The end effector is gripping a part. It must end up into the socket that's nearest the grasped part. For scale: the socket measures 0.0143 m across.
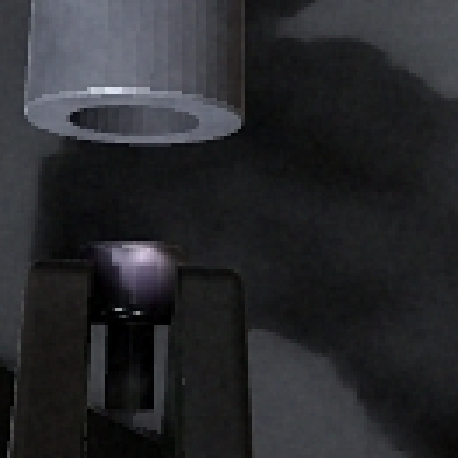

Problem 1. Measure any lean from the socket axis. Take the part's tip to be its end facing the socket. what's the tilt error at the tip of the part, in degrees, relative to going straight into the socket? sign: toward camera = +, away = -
+4°
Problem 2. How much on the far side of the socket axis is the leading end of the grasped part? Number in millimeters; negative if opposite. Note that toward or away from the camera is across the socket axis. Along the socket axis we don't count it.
2.4
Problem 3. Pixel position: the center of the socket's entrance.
[134, 121]
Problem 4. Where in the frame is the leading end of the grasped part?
[132, 243]
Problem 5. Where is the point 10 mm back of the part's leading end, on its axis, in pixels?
[130, 345]
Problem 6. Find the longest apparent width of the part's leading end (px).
111
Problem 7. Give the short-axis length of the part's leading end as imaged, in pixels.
7
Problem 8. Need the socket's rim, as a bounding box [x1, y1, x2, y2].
[67, 105, 200, 135]
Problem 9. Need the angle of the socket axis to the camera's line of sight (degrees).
77
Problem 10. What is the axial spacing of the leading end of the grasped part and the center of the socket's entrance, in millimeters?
12.4
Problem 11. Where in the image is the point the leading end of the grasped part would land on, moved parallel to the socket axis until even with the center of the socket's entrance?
[136, 126]
